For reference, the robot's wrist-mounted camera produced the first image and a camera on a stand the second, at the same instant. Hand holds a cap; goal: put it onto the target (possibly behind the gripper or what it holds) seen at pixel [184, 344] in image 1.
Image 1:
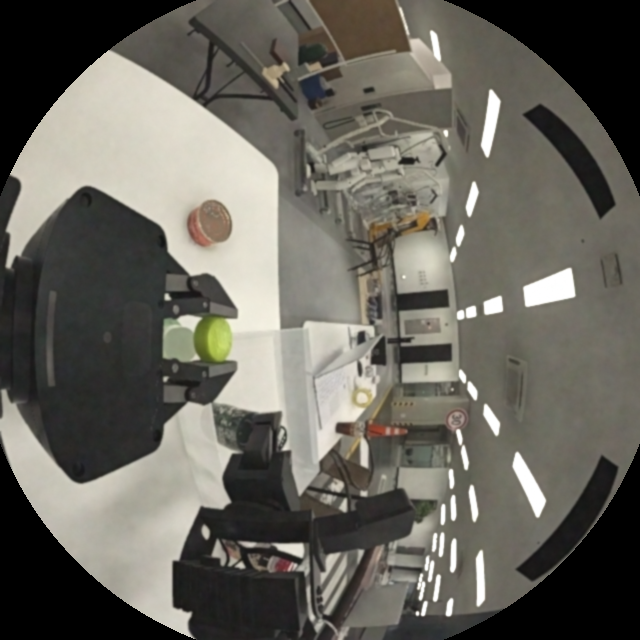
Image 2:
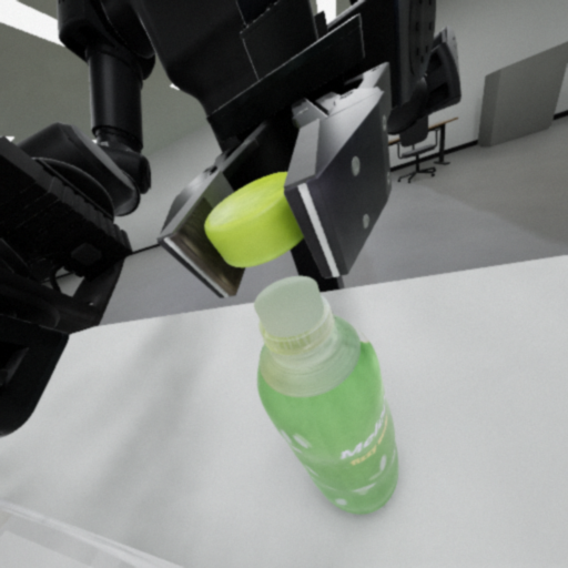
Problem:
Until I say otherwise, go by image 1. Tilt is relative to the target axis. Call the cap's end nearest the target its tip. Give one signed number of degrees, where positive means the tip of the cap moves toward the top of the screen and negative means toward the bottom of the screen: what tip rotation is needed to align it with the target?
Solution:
-2

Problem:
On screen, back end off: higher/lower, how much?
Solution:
Lower, 2°

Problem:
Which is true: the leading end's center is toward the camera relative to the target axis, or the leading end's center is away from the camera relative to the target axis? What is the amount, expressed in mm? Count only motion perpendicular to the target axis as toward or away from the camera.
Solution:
Away, 3.1 mm

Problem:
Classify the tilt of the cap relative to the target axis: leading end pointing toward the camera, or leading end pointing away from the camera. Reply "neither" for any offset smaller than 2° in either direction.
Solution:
Toward

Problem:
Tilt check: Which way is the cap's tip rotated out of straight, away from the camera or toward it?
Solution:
The tip is rotated 14° toward the camera.

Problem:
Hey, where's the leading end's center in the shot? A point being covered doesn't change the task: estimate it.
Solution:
(207,339)

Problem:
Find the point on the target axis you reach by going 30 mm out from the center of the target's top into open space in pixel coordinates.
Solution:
(208,344)

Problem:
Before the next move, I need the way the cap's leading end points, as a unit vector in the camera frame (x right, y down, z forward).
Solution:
[-0.98, 0.02, 0.19]

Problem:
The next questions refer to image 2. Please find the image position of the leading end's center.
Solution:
(267,232)

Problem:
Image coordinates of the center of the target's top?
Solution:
(285,294)

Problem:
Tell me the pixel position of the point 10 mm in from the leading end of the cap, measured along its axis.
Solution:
(251,203)

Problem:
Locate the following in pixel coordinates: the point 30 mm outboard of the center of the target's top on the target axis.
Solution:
(255,219)

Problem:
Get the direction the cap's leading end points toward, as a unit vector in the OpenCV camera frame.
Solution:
[0.40, 0.66, 0.64]

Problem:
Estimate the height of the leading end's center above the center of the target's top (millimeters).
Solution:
25.6 mm

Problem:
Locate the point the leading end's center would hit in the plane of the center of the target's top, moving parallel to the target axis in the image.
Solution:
(292,297)

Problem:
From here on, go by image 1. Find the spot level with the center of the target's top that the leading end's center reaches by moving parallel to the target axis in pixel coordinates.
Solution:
(187,339)

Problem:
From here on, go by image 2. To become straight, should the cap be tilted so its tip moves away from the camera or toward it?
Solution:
It should be tilted so its tip moves toward the camera.

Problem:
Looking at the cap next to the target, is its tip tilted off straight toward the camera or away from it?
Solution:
Its tip is tilted off away from the camera.
